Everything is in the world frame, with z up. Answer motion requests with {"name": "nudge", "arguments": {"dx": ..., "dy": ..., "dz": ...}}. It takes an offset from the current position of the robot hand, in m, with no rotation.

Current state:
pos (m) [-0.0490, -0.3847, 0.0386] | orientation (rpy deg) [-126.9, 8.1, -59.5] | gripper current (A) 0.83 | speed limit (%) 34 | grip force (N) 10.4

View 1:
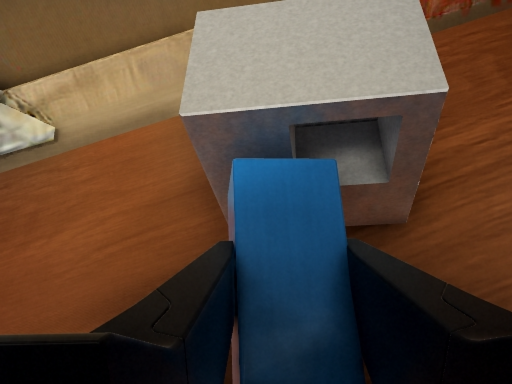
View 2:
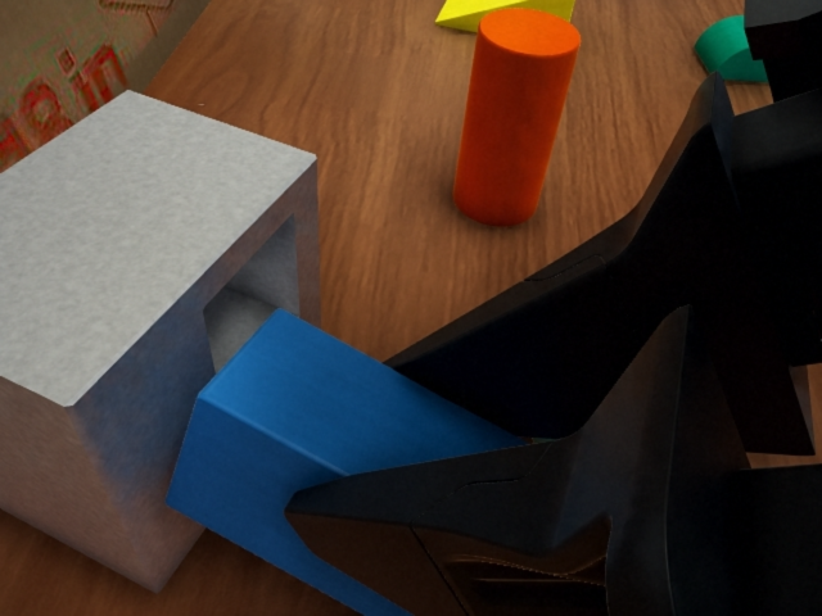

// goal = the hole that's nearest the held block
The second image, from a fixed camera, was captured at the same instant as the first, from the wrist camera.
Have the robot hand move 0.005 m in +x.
{"name": "nudge", "arguments": {"dx": 0.0050, "dy": 0.0000, "dz": 0.0000}}

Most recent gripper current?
0.83 A
